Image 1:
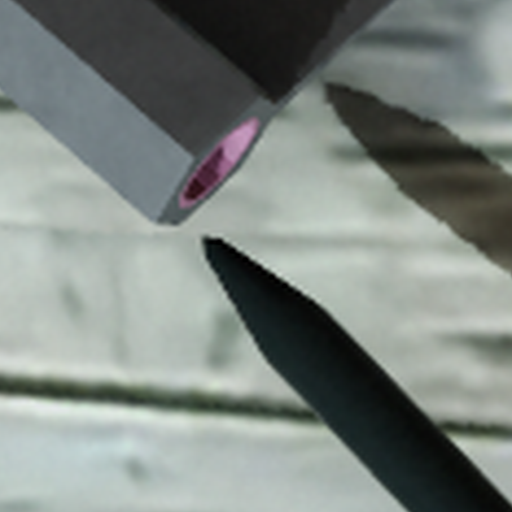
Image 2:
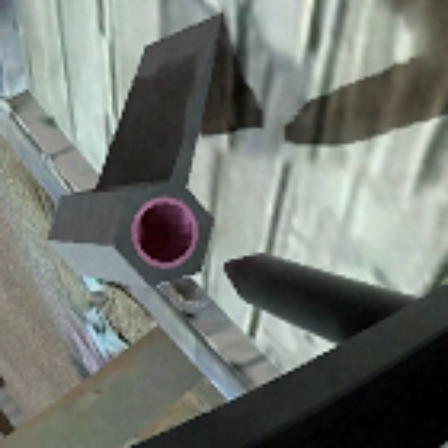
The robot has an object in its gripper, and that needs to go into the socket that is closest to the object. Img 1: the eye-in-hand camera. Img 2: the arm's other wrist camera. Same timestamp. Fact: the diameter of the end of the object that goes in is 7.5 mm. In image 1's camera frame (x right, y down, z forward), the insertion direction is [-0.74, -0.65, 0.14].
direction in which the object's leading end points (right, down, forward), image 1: [-0.66, -0.69, 0.31]
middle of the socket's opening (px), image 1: [219, 163]
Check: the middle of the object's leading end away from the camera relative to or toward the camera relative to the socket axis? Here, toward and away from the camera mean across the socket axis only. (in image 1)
away
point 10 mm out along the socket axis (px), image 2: [195, 232]
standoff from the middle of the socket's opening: 1 mm
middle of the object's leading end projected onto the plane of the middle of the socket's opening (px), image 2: [221, 265]
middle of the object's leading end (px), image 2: [225, 265]
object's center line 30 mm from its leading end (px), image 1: [410, 455]
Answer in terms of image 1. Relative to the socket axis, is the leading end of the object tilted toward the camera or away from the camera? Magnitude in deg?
away, 10 degrees
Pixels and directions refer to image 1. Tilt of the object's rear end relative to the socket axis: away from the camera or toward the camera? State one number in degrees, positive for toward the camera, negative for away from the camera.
10
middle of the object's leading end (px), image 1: [200, 233]
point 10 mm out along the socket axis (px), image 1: [300, 233]
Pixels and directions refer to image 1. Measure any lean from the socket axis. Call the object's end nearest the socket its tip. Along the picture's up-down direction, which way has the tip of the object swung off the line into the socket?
Upward
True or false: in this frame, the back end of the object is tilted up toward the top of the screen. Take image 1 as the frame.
False
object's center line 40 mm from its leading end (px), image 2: [352, 314]
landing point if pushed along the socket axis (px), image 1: [191, 226]
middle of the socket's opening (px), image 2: [165, 232]
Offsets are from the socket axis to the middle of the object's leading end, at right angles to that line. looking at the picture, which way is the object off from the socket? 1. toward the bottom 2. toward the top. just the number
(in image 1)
1
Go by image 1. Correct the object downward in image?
No
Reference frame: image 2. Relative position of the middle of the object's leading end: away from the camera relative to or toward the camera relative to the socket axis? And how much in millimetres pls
away, 10 mm
